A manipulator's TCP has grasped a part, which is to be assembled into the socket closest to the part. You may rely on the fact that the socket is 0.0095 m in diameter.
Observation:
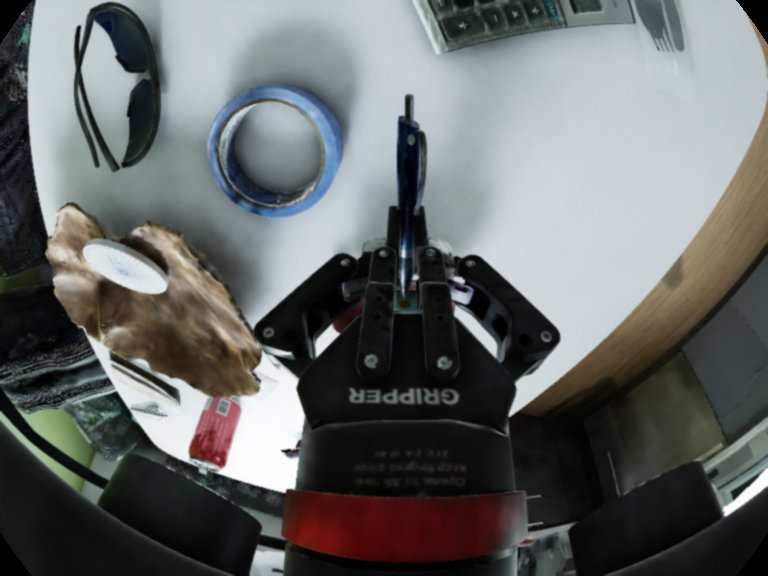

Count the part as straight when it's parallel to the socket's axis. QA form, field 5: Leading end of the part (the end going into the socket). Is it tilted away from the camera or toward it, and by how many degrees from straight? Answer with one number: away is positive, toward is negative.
8°
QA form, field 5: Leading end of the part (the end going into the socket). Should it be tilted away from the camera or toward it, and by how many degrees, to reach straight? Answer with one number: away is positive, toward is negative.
-8°
